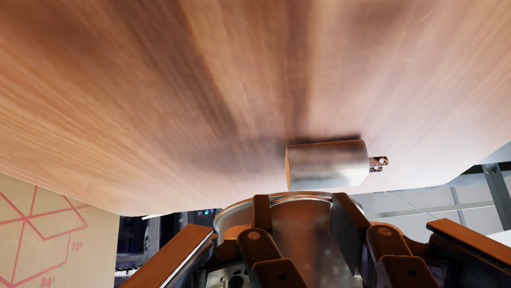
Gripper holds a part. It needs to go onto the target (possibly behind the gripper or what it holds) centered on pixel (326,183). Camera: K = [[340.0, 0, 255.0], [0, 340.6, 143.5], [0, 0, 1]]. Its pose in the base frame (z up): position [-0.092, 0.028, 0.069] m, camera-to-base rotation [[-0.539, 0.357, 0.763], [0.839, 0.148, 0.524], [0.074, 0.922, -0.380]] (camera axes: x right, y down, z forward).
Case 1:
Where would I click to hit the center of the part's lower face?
[287, 220]
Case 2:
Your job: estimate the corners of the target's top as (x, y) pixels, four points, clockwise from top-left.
[289, 180], [370, 173], [358, 186], [287, 192]
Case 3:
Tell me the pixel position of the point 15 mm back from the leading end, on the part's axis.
[290, 243]
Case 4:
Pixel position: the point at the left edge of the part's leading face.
[214, 227]
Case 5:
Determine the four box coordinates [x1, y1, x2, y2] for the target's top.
[287, 173, 370, 192]
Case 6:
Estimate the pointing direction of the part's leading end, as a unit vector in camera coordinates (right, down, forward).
[-0.05, -0.86, 0.51]
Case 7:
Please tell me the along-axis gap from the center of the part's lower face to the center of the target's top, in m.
0.0183
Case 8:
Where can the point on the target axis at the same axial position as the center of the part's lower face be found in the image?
[330, 212]
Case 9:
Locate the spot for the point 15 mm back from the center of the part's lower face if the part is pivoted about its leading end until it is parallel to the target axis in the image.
[290, 244]
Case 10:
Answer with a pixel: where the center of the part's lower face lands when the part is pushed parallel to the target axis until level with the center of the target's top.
[284, 192]
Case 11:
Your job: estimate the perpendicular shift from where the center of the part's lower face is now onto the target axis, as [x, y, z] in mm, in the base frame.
[-26.0, 13.5, 0.0]
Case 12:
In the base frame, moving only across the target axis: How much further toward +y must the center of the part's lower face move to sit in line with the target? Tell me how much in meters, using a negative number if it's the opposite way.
0.0135
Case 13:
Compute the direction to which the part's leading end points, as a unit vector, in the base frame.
[0.11, 0.10, -0.99]
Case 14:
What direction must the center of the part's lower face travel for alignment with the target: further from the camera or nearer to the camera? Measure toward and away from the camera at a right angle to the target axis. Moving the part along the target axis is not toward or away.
nearer
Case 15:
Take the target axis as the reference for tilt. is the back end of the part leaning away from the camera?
no
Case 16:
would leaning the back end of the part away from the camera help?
yes
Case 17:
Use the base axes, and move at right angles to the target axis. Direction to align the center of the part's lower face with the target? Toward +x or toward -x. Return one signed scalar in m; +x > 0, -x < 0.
-0.0260
